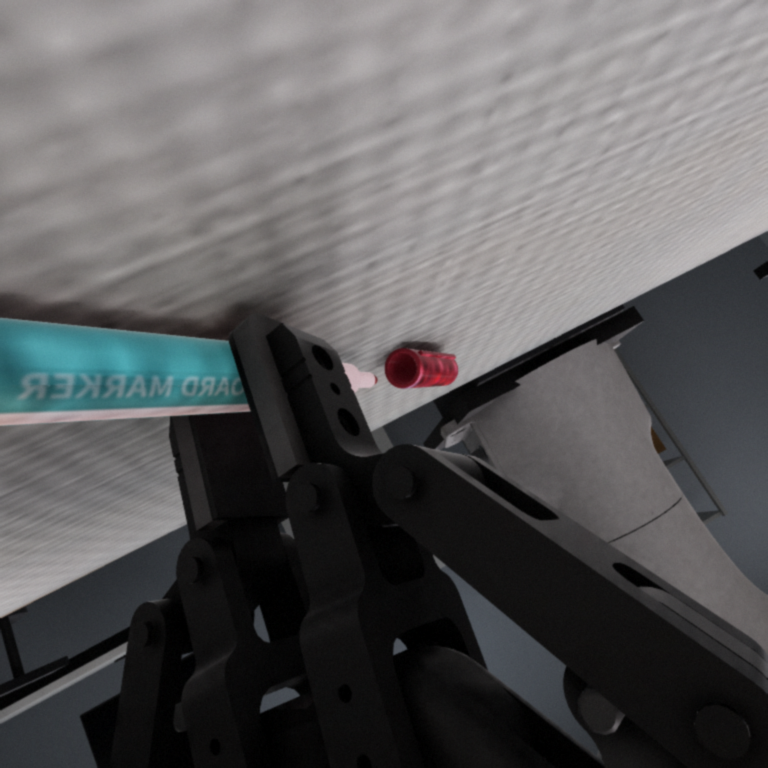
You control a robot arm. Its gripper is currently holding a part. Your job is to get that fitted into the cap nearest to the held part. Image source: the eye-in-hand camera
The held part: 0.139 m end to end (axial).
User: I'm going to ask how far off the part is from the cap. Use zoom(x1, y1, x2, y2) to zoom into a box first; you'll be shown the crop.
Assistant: zoom(330, 340, 450, 460)
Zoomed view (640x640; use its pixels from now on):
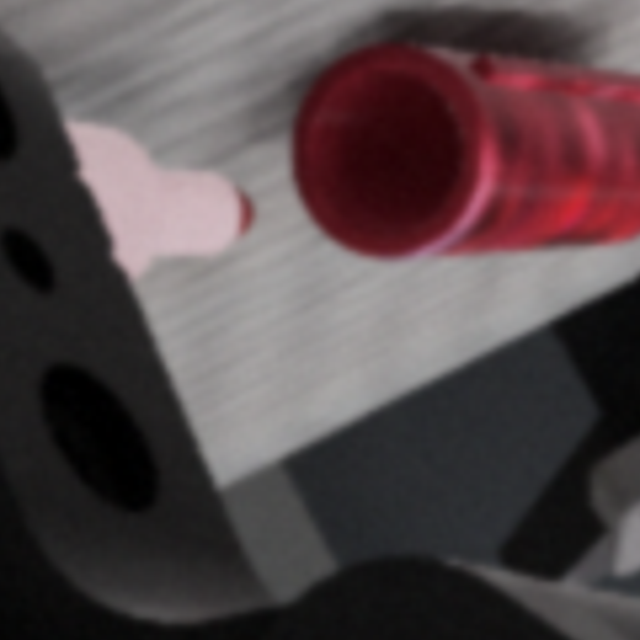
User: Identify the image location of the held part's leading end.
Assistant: (241, 213)
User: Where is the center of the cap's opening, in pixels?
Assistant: (385, 151)
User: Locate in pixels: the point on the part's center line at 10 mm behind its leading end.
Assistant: (165, 212)
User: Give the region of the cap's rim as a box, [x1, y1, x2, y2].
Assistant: [312, 70, 459, 232]
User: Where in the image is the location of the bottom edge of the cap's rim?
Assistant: (383, 232)
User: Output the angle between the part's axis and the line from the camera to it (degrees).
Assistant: 27.7
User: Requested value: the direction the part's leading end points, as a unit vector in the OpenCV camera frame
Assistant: [0.45, 0.00, 0.89]
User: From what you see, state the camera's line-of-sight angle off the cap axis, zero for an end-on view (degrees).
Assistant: 24.6
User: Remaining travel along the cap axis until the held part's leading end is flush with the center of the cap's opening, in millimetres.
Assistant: 22.7 mm
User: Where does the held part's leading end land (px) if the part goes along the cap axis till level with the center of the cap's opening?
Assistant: (387, 213)
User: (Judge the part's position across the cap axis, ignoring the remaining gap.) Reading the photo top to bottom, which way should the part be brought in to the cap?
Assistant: Toward the top
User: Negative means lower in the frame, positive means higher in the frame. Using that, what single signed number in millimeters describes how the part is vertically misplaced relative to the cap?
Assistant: -4.5 mm
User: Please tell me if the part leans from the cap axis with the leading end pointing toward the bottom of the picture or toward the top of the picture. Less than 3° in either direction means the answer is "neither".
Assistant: neither
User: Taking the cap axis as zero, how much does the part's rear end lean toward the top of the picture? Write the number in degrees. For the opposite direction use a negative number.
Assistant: 0.7
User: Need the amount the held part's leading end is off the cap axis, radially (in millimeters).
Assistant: 4.5
